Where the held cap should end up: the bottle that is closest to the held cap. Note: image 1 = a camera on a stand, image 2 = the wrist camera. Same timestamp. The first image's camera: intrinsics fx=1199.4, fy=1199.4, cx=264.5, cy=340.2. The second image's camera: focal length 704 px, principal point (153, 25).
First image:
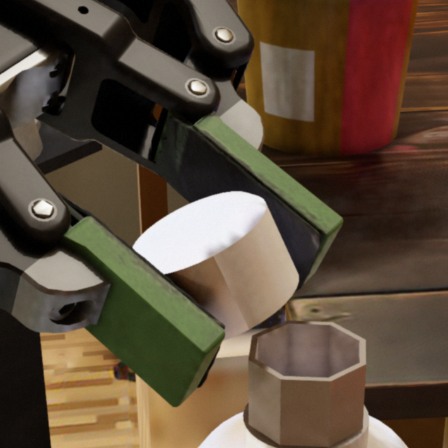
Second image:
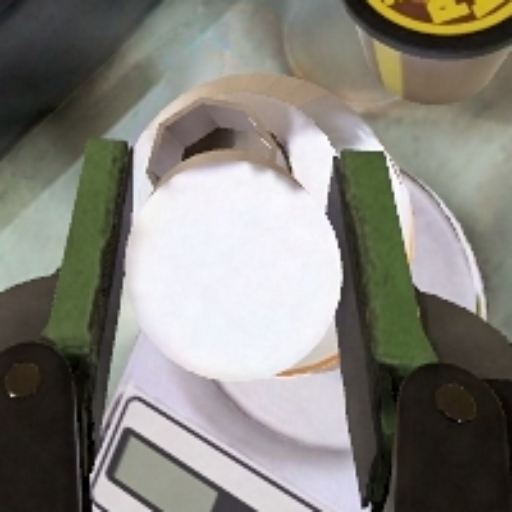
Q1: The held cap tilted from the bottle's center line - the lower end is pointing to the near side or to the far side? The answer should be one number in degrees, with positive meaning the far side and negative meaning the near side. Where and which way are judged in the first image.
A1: -2
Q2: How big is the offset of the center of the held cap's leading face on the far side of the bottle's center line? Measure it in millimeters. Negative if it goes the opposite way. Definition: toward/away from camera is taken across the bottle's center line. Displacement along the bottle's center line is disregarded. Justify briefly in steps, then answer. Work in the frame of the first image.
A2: The first image: lower end at (230, 304), bottle at (307, 349)
The second image: lower end at (229, 242), bottle at (210, 160)
Let g be the gap along the axis, d the offset away from the first image's camera, and s the offset to the right in the first image
s ≈ -17.2 mm
In the first image it looks 9.6 mm out along the axis: 0.86 g + 0.51 d + 0.02 s = 9.6
In the second image it looks -7.2 mm across the axis (right is positive): -0.99 d + 0.11 s = -7.2
Solving: g = 8.4 mm, d = 5.4 mm
Answer: 5.4
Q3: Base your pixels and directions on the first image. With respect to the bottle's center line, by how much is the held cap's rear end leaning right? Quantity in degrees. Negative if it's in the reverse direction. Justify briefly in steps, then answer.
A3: Lower end at (230, 304)
20 mm back along its center line: (192, 227)
If it were straight, that would be at (229, 222)
The difference has a component of 37.1 px left
At about 4.67 px/mm, that's 37.1 / 4.67 = 7.9 mm
Its rear end leans asin(7.9 / 20) = 23° that way, so its lower end points right
Answer: -23
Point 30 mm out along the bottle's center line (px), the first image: (310, 226)
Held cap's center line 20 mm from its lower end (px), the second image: (232, 272)
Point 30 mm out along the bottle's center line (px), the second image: (170, 115)
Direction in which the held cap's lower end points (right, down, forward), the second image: [0.09, 0.08, 0.99]
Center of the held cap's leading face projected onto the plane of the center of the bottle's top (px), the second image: (238, 249)
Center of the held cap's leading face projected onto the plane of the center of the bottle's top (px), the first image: (230, 337)
